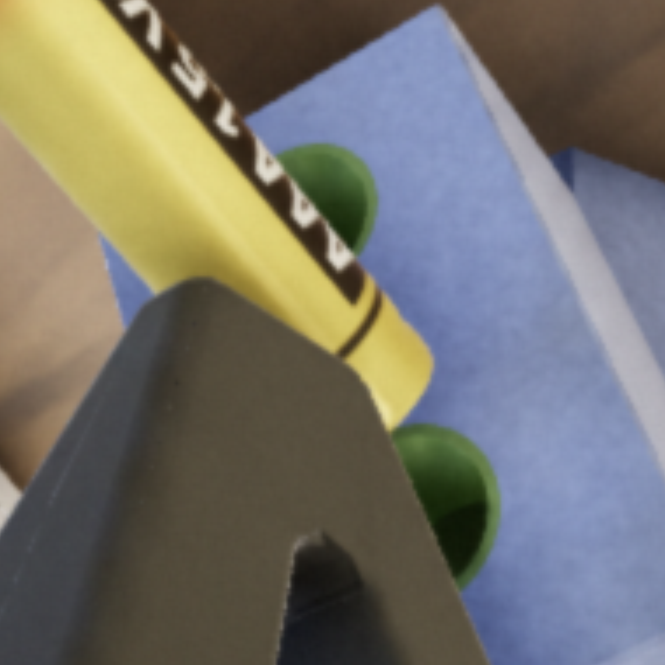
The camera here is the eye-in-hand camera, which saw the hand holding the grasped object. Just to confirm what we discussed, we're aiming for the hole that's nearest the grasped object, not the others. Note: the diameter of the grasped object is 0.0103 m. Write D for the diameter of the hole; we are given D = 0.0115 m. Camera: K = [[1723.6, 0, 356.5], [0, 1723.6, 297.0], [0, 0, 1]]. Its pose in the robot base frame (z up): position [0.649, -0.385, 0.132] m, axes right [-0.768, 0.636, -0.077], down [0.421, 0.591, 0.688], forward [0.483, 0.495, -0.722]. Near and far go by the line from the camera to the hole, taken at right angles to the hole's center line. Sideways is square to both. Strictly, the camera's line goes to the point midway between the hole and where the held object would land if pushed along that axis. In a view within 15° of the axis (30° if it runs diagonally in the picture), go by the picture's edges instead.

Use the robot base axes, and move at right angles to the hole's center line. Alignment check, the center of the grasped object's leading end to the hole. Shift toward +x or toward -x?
+x
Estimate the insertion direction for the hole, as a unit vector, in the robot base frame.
[0.23, 0.92, -0.30]
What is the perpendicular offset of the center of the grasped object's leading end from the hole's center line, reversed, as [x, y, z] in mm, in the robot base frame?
[2.2, 0.5, 3.2]
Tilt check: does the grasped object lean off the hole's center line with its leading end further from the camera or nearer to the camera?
nearer
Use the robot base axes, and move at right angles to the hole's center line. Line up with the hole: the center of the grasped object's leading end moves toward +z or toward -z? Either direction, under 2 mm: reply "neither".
+z
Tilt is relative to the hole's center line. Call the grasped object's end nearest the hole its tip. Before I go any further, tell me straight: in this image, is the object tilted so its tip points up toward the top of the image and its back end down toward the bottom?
No
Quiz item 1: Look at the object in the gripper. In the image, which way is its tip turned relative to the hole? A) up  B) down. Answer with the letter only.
B
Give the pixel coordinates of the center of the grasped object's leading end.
(375, 415)
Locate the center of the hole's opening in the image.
(405, 518)
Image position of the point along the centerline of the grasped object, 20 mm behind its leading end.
(170, 174)
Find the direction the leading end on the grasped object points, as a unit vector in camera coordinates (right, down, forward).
[0.59, 0.71, 0.39]
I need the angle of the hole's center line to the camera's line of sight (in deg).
32
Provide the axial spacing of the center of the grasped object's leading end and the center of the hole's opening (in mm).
8.3
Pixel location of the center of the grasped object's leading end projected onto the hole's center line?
(348, 473)
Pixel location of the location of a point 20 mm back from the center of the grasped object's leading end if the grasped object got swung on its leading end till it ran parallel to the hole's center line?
(212, 269)
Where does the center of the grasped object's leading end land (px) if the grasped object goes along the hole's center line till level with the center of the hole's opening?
(429, 464)
